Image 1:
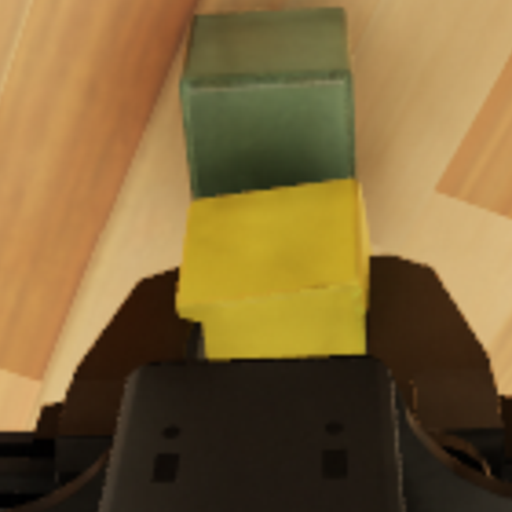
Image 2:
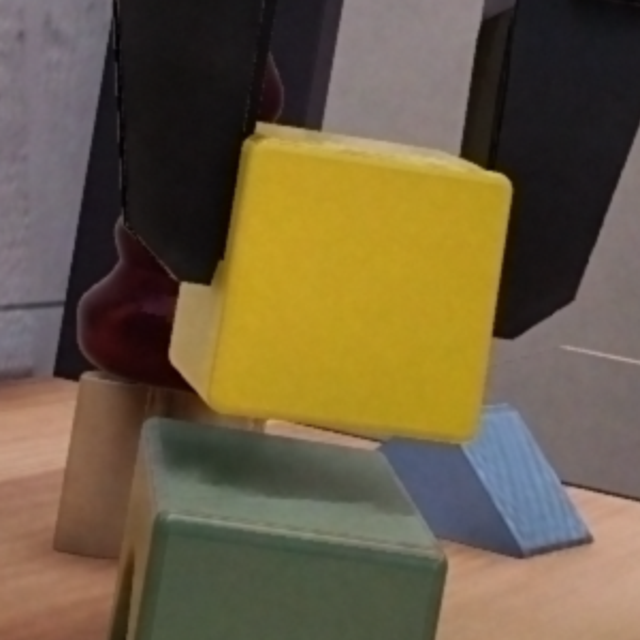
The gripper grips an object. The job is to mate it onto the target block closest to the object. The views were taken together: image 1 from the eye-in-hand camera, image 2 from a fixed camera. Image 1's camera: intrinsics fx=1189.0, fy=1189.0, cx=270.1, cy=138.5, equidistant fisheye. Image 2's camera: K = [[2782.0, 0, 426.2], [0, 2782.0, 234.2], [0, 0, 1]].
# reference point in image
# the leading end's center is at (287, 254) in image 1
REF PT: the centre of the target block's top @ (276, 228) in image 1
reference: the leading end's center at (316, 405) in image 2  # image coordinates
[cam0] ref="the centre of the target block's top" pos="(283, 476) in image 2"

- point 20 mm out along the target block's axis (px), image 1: (274, 297)
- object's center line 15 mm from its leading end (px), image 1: (286, 309)
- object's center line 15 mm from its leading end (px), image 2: (338, 271)
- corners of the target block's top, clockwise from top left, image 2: (143, 412), (387, 449), (452, 553), (156, 509)
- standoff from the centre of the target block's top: 8.3 mm
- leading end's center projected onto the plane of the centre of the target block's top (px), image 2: (303, 479)
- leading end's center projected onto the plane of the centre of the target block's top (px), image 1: (288, 227)
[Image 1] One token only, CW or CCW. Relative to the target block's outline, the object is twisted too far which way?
CCW
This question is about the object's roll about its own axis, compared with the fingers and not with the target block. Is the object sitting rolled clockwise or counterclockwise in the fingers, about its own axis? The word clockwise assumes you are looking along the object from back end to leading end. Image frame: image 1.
counterclockwise
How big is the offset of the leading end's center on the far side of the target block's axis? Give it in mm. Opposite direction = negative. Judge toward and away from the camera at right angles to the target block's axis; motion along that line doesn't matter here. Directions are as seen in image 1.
-0.2
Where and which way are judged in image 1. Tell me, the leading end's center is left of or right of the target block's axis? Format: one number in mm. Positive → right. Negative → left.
+2.2
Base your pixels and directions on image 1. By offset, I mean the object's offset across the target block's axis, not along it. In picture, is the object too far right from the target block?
Yes
